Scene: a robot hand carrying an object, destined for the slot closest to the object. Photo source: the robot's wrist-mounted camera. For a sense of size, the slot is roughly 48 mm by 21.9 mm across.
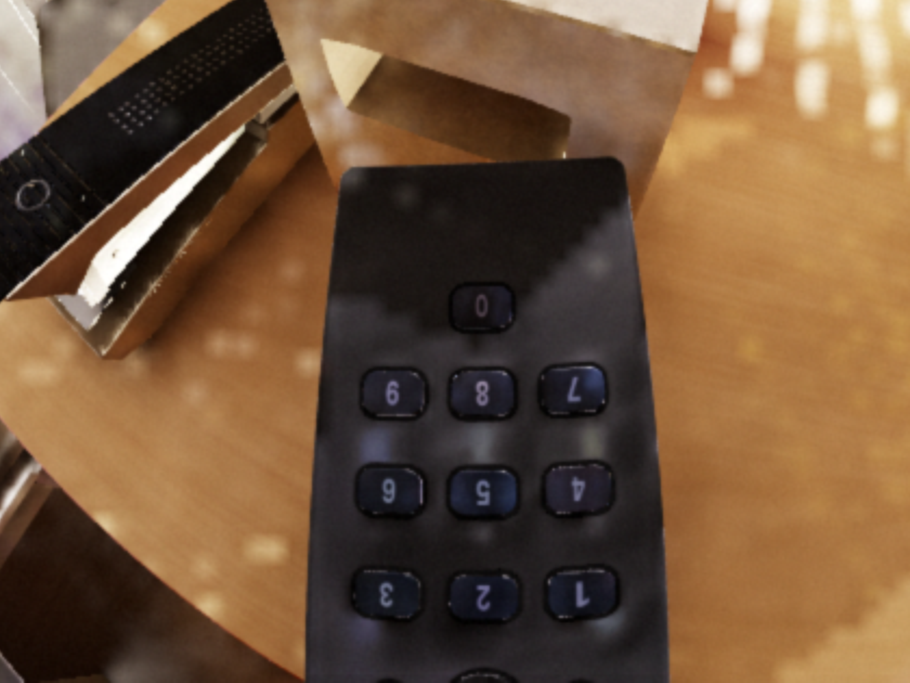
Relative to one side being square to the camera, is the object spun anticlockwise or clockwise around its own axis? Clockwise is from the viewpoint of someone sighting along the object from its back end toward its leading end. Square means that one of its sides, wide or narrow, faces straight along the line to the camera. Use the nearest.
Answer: anticlockwise
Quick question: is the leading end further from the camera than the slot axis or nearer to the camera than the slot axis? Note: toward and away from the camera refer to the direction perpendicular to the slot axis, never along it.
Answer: nearer
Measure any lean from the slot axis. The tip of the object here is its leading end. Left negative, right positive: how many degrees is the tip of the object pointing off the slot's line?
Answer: -23°
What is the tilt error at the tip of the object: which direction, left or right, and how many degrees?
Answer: Left, 23°
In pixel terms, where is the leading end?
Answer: (483, 185)
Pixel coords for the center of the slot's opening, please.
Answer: (440, 110)
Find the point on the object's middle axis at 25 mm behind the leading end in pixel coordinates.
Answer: (485, 333)
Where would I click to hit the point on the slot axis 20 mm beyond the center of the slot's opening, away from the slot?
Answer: (390, 198)
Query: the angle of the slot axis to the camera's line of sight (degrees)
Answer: 58 degrees
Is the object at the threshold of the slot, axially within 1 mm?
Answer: no
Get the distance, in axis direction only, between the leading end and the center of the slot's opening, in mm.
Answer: 12.6 mm
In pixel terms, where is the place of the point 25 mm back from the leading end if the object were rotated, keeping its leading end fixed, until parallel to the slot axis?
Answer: (417, 319)
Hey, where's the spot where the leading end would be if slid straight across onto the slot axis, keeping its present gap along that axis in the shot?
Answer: (410, 163)
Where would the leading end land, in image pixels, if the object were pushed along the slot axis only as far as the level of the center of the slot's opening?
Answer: (511, 128)
